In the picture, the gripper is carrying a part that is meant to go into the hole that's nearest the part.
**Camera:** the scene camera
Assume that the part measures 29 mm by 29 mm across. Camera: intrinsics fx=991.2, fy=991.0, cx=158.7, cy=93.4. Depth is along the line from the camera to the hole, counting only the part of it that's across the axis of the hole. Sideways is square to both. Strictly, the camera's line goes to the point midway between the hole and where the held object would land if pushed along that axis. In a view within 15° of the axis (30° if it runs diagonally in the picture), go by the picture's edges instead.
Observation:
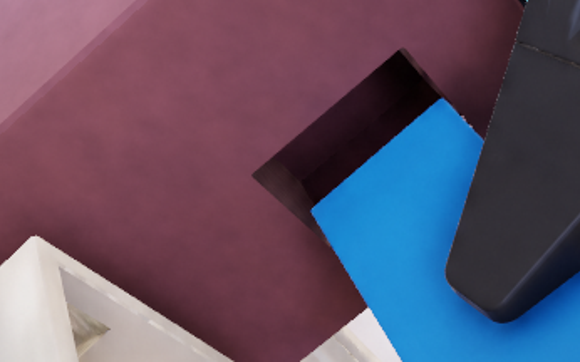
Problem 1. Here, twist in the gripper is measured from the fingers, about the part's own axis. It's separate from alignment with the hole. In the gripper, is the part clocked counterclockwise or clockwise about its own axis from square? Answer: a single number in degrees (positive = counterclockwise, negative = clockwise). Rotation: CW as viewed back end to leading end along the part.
6

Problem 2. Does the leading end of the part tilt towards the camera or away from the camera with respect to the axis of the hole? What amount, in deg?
0 deg

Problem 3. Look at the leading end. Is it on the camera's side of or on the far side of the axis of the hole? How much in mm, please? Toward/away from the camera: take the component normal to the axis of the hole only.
4 mm to the far side

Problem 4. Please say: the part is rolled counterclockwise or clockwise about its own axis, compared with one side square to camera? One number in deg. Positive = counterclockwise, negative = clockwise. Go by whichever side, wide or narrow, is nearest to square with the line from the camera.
6

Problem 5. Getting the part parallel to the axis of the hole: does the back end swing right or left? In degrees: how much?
0 deg

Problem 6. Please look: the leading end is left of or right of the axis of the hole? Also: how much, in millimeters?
2 mm right

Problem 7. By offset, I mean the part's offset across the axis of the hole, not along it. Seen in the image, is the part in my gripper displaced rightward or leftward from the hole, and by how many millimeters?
Rightward, 2 mm

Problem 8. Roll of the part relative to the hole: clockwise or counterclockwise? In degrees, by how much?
1 deg counterclockwise

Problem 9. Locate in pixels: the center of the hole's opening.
(377, 165)

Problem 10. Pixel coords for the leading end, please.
(418, 197)

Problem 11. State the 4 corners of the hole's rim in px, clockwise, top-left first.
(250, 175), (403, 46), (496, 155), (354, 269)

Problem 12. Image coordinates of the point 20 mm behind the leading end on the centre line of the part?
(476, 271)

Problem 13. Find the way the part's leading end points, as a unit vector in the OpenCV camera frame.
[-0.23, -0.50, 0.84]

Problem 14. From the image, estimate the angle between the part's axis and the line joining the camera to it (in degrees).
46

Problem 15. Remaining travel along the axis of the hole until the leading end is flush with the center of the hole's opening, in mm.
8 mm
